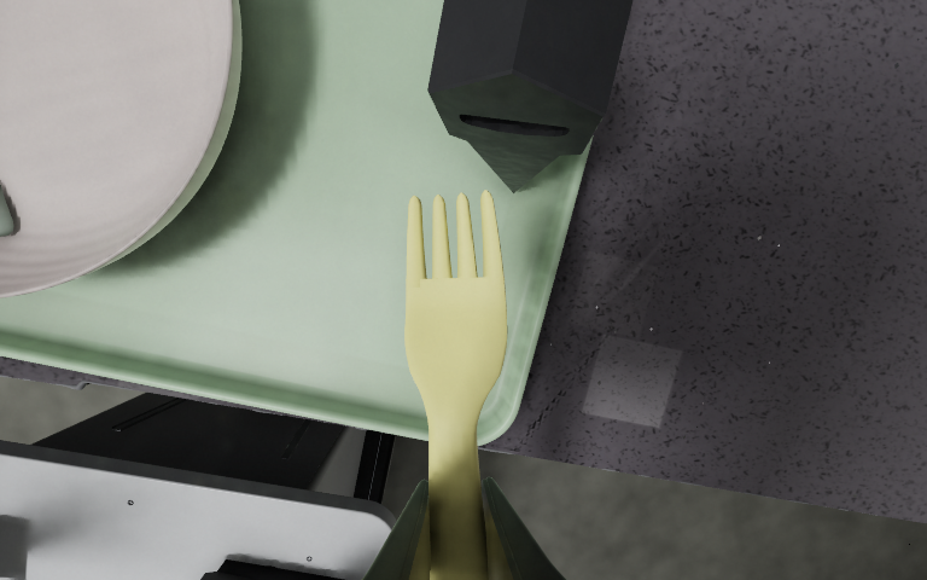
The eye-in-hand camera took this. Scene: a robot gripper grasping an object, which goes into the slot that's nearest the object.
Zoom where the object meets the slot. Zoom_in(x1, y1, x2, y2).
zoom_in(60, 0, 630, 570)
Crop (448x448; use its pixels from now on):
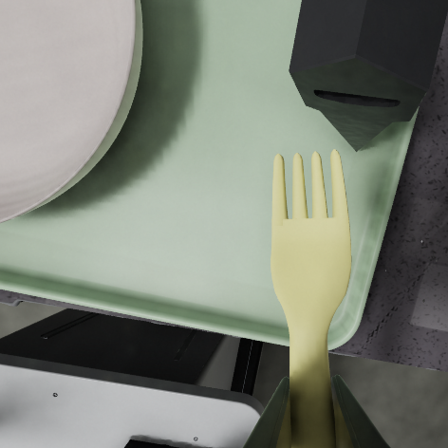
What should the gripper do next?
Tilt the object's back end 14° to the left, pivoting on its leading end. Shift the object 12.3 mm to the right and 6.8 mm further from the camera. Then slide it straight in.
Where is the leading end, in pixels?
[306, 152]
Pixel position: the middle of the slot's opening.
[355, 100]
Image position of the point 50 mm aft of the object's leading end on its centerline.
[313, 302]
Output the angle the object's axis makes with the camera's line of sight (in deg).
80°
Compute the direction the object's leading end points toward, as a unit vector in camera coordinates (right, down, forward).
[-0.04, -0.99, -0.12]
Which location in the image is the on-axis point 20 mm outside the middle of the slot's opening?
[343, 159]
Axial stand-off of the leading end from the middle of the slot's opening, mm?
21.5 mm
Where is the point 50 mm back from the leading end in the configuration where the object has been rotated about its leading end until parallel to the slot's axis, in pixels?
[277, 300]
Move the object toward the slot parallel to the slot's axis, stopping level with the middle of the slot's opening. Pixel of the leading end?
[320, 82]
